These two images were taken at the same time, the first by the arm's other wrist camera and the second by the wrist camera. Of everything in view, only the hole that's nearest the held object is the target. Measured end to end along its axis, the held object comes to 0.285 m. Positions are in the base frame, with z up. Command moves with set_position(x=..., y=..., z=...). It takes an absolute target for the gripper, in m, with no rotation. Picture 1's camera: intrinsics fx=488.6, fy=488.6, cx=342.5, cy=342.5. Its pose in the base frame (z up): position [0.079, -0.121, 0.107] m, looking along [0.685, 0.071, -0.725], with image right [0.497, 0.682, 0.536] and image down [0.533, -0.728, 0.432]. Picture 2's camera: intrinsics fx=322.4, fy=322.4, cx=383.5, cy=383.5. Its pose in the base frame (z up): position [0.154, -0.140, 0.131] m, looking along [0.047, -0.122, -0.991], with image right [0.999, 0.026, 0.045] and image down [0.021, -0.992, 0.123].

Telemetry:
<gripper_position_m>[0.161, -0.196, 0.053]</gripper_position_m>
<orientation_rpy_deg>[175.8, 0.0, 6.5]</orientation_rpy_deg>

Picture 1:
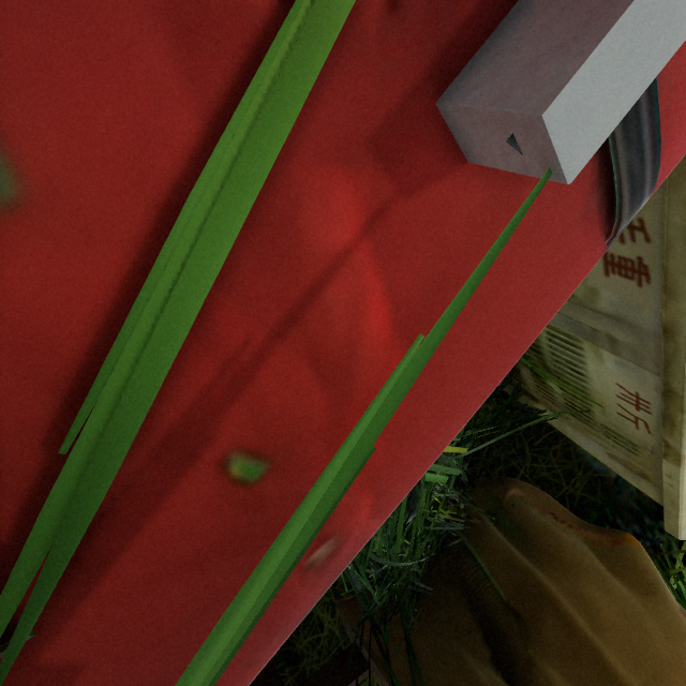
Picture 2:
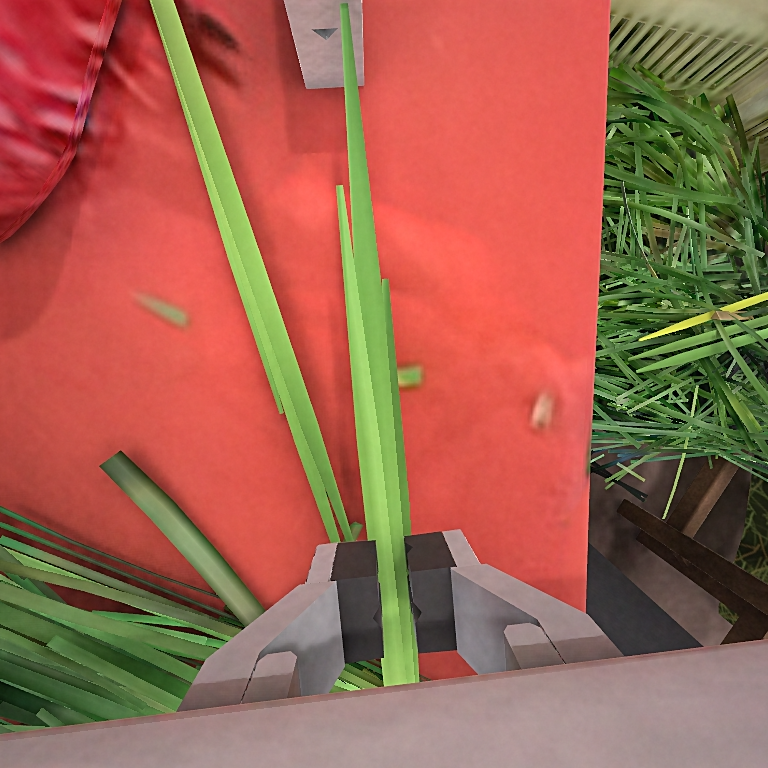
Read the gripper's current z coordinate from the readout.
0.053
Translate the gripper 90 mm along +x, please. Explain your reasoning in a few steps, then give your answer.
Now at [0.161, -0.196, 0.053]
Move by [0.090, 0.000, 0.000]
x: 0.161 + 0.090 = 0.251
y: -0.196 + 0.000 = -0.196
z: 0.053 + 0.000 = 0.053
=> set_position(x=0.251, y=-0.196, z=0.053)
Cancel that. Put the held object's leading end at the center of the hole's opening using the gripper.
set_position(x=0.156, y=-0.196, z=0.045)
